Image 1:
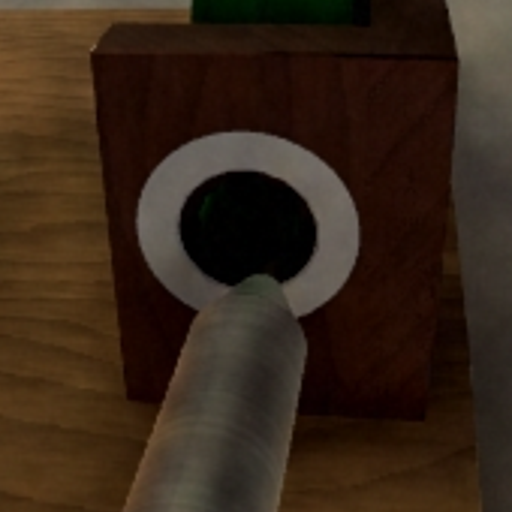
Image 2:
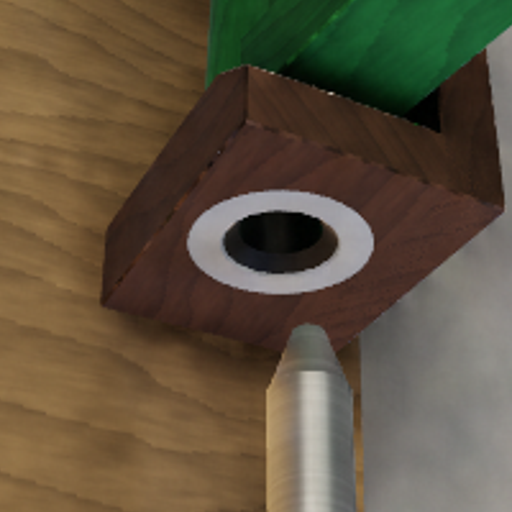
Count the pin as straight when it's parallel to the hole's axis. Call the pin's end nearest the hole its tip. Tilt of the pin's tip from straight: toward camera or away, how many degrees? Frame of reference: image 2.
Away, 4°
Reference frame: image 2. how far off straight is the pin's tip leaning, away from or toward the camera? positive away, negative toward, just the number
+4°
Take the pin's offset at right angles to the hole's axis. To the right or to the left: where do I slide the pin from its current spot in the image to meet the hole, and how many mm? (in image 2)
To the left, 3.0 mm
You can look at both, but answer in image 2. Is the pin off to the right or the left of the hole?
It's off to the right.
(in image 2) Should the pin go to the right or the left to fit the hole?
It should go to the left.
